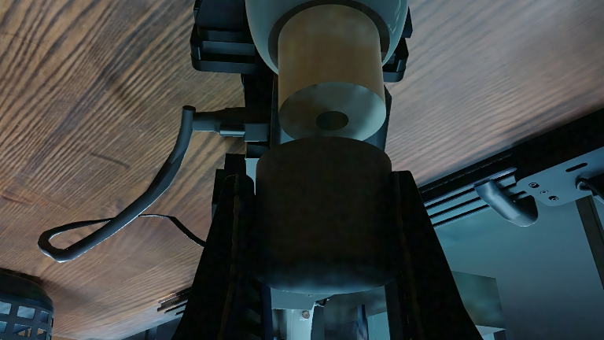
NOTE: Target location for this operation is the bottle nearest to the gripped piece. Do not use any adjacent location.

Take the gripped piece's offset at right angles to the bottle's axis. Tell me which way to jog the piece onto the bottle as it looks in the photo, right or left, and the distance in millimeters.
Right, 2.5 millimeters
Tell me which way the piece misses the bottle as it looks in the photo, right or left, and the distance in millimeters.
Left, 2.5 millimeters
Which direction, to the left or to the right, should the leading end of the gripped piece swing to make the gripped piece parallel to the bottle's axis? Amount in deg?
Left, 1 degree
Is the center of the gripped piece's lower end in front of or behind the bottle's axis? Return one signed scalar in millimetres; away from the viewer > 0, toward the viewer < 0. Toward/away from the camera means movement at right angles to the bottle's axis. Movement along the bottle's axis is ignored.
+4.4
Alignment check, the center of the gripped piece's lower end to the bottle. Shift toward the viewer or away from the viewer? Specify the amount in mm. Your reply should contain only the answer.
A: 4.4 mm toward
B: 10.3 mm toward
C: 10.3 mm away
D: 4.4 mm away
A
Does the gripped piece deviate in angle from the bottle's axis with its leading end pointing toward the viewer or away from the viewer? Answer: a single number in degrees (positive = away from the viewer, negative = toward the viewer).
-4
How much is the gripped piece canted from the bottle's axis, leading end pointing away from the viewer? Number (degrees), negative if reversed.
-4
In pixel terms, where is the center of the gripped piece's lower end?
(323, 170)
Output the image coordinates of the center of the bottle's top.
(332, 120)
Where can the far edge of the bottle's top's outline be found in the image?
(332, 150)
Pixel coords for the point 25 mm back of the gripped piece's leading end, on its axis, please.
(325, 273)
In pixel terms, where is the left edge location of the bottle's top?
(277, 123)
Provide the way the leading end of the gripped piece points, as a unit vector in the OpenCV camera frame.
[0.00, -0.90, 0.44]
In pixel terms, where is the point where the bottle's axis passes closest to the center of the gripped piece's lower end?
(333, 160)
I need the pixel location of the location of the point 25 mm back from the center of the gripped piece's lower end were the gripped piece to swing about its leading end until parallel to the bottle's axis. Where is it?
(326, 271)
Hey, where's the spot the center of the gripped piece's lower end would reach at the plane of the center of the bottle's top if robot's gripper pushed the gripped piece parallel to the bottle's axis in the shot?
(322, 131)
